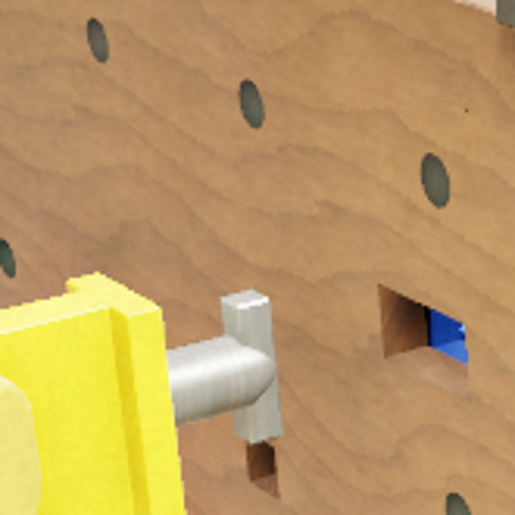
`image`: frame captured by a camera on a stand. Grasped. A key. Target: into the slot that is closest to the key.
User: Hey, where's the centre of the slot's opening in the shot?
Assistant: (423, 341)
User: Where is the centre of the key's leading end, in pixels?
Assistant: (268, 363)
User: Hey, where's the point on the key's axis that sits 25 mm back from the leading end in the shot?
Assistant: (53, 421)
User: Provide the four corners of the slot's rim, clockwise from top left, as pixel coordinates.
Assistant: (378, 284), (465, 325), (470, 400), (384, 356)
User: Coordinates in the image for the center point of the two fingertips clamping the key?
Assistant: (14, 437)
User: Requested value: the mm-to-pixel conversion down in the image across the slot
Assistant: 8.9
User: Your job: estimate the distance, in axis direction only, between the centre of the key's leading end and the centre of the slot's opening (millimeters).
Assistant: 19.5 mm
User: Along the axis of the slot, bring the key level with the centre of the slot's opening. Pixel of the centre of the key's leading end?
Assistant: (421, 320)
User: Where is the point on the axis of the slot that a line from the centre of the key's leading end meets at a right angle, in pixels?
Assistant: (271, 384)
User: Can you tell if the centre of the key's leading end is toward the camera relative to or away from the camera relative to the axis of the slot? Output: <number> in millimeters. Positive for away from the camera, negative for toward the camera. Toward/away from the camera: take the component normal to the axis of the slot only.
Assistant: -0.8
